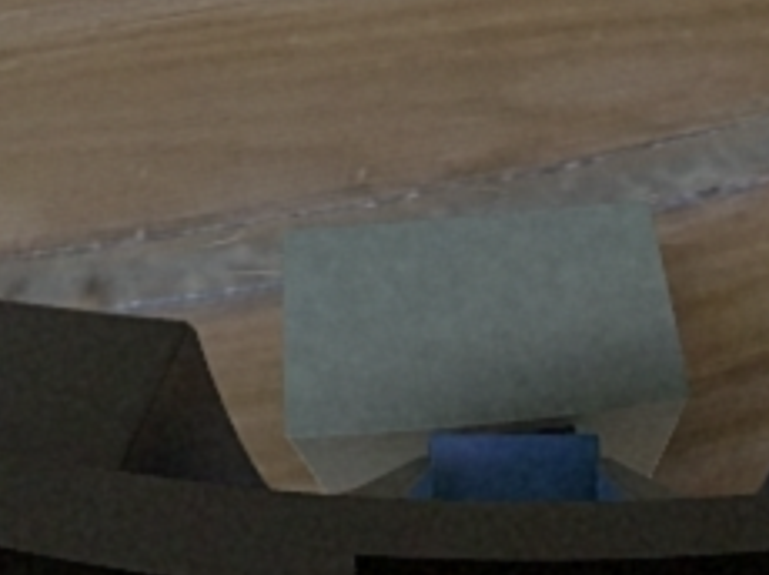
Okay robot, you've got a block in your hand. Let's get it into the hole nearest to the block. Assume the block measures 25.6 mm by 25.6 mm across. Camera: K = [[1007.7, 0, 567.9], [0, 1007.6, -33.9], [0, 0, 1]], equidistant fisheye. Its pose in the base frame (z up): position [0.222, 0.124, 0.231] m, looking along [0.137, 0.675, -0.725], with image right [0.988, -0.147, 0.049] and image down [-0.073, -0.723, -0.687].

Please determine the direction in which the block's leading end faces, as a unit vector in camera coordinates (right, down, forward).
[-0.02, -0.73, 0.68]

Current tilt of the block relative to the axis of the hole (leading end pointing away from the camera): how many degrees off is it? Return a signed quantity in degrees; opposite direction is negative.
0

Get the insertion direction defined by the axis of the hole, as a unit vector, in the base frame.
[0.00, 1.00, 0.00]

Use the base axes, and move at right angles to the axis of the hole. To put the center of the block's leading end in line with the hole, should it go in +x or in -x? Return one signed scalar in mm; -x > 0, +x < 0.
0

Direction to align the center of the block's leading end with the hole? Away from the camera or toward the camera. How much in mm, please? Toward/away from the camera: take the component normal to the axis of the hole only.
Unclear from this view: somewhere between 8 mm away and 18 mm away. I'd look again from closer, or from another side.

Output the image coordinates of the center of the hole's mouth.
(510, 453)

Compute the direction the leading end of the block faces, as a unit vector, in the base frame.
[0.12, 0.99, 0.01]

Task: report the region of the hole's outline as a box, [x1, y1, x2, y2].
[427, 422, 591, 479]

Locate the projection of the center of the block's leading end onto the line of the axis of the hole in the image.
(513, 475)

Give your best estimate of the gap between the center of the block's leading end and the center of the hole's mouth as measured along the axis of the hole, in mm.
4 mm

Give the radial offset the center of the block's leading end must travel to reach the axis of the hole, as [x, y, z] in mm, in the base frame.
[-0.3, 0.0, -14.1]

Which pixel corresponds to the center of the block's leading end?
(515, 454)

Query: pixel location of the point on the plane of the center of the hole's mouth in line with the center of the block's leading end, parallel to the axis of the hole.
(512, 431)

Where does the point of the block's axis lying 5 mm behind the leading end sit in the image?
(515, 483)
